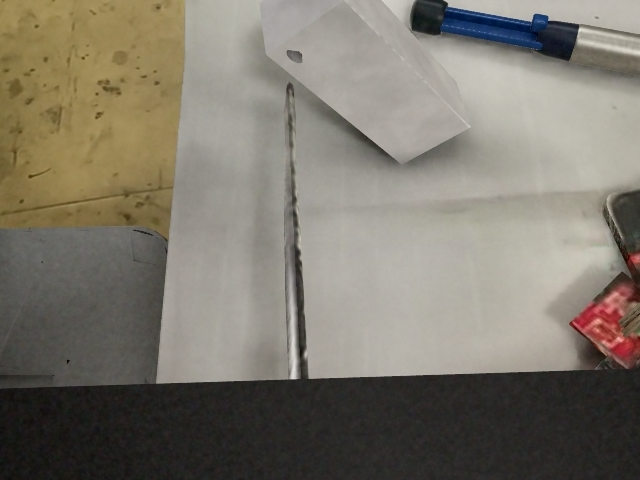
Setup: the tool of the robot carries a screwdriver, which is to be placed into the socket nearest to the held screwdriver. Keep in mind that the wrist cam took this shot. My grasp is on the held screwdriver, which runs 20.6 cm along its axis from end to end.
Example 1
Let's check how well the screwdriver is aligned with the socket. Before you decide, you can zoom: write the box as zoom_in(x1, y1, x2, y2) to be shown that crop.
zoom_in(240, 30, 350, 140)
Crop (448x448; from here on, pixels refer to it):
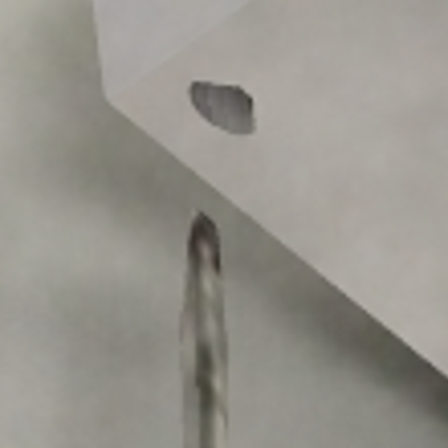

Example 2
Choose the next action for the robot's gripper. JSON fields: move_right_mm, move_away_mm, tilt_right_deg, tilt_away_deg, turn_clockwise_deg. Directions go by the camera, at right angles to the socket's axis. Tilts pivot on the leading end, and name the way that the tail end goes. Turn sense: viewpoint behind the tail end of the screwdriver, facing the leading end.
{"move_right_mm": 3.3, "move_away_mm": -2.6, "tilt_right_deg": 5, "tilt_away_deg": 2, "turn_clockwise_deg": 0}
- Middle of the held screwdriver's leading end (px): [203, 217]
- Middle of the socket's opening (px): [226, 106]
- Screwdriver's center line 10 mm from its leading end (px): [204, 305]
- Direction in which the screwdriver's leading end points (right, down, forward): [-0.04, -0.84, 0.54]
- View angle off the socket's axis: 44°
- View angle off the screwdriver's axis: 44°
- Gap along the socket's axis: 9.5 mm
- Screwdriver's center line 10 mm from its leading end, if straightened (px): [216, 307]
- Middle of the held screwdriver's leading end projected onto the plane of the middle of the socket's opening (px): [191, 135]
